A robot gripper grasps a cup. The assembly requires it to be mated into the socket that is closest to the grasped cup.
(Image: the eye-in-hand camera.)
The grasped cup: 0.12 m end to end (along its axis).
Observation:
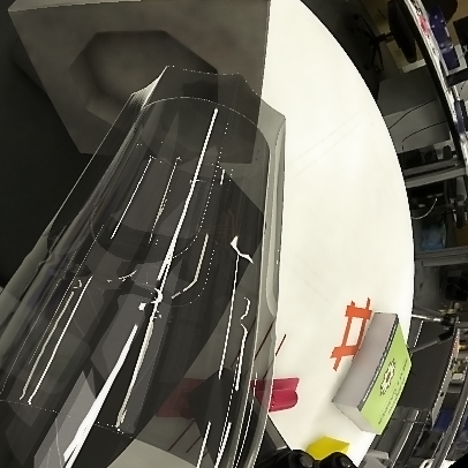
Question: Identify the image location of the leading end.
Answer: (207, 124)
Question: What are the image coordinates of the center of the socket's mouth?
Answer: (143, 92)
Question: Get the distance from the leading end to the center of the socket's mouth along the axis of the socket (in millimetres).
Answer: 14.9
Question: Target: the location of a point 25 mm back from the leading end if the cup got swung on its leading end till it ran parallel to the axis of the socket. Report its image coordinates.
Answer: (201, 183)
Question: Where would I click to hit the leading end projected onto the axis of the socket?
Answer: (135, 119)
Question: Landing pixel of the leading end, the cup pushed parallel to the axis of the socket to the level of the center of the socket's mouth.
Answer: (209, 95)
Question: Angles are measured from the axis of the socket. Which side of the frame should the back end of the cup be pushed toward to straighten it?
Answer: Right
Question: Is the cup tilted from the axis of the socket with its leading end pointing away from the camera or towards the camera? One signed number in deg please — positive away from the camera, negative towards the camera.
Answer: -1
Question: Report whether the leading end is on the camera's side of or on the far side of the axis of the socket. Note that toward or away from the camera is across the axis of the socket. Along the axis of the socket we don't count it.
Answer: camera's side
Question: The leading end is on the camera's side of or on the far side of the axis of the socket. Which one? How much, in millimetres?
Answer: 5.2 mm to the camera's side
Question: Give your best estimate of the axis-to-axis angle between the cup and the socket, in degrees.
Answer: 9
